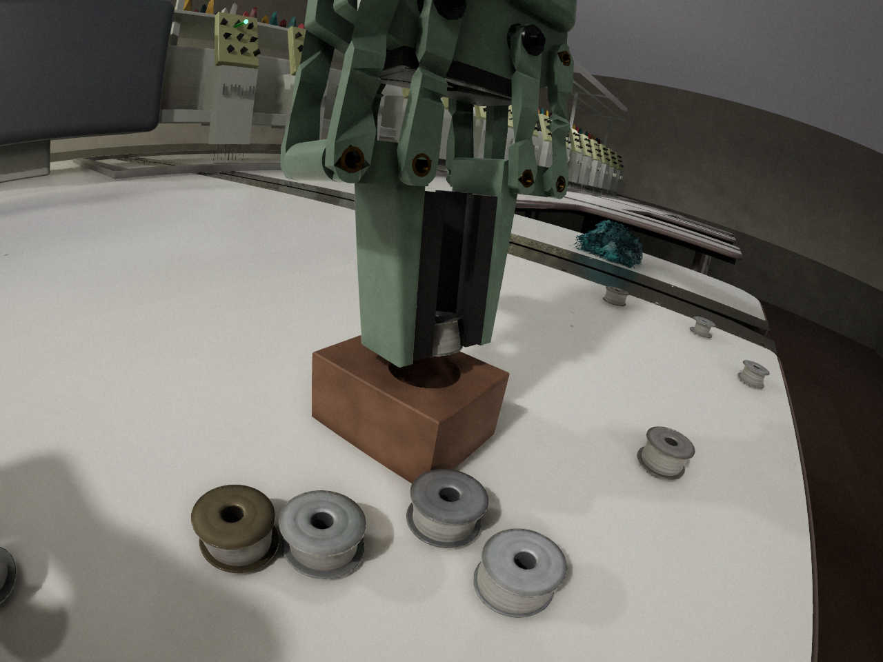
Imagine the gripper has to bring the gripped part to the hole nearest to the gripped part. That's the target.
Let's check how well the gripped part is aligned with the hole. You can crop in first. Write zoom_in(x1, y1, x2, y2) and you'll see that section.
zoom_in(340, 290, 500, 450)
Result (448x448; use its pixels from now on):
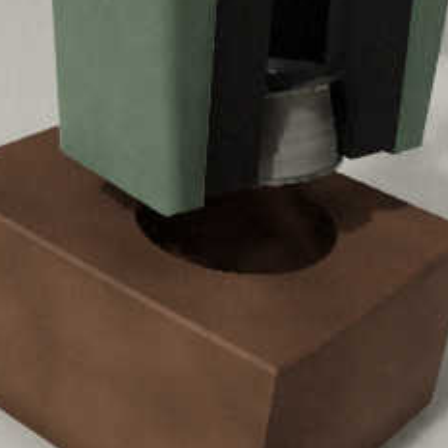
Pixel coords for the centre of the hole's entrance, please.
x=236, y=220
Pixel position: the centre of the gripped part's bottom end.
x=251, y=168
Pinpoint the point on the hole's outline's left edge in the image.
x=135, y=204
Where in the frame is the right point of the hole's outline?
x=337, y=235
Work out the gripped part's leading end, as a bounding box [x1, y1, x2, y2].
[159, 146, 343, 193]
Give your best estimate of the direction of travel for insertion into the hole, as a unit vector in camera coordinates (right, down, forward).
[-0.15, 0.91, 0.39]
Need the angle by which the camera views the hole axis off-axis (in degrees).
62°
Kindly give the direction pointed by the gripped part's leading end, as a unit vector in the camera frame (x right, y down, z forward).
[0.04, 0.98, 0.21]
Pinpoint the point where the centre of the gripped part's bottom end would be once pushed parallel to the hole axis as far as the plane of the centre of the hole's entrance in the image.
x=244, y=214
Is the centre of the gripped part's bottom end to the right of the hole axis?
Yes
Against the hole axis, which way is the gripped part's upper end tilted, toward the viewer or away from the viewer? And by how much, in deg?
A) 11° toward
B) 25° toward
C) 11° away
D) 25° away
C
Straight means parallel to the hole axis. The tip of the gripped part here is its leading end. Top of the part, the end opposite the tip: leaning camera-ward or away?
Away
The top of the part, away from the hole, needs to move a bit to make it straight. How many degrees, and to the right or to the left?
11° to the right
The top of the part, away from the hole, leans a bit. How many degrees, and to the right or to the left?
11° to the left
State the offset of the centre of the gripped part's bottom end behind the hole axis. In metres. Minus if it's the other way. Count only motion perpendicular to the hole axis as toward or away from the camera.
0.0018
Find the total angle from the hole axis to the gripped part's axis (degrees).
16°
